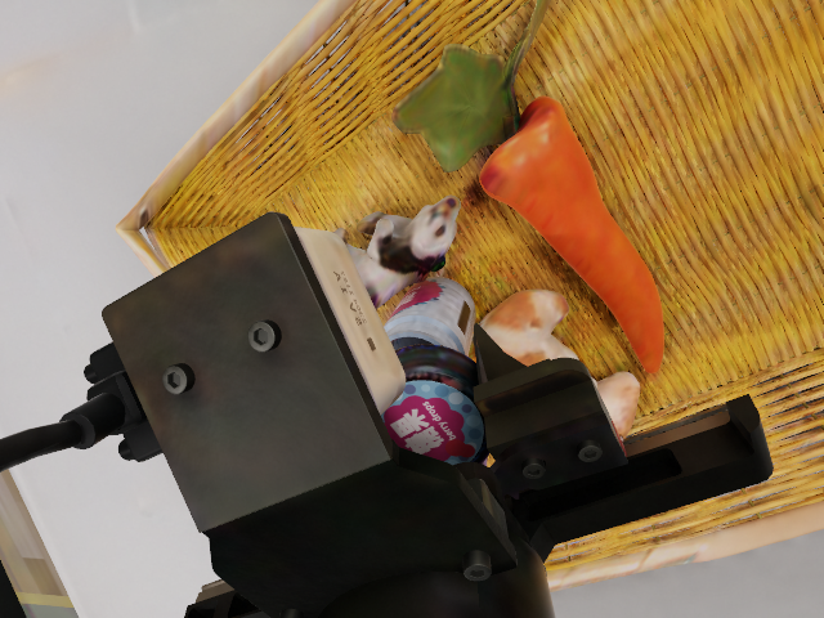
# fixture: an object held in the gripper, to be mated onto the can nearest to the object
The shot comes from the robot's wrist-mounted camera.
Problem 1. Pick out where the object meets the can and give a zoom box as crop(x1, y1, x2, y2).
crop(290, 260, 560, 530)
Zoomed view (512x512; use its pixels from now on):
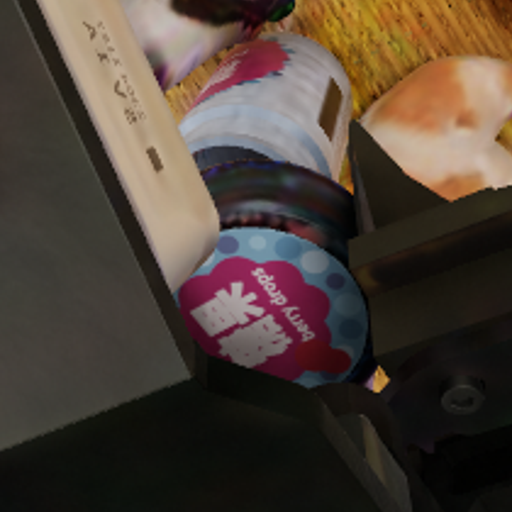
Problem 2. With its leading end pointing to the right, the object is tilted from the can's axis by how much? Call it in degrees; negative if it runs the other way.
-6
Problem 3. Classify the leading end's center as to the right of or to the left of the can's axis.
right
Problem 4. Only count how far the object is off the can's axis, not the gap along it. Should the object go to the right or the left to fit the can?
It should go to the left.
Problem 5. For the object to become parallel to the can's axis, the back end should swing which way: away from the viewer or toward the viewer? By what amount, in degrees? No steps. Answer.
0 degrees
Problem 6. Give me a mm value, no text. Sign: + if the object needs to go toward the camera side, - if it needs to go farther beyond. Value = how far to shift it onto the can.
-10
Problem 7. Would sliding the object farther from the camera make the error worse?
No
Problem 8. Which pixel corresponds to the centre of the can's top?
(232, 215)
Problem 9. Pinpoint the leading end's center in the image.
(262, 269)
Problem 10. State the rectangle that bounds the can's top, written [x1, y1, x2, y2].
[150, 136, 318, 290]
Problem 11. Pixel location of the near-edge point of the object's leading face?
(303, 164)
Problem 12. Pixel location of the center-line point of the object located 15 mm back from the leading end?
(256, 315)
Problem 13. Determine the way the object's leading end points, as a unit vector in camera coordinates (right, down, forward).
[0.09, -0.39, 0.92]
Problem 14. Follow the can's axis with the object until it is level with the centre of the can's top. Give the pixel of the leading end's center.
(286, 195)
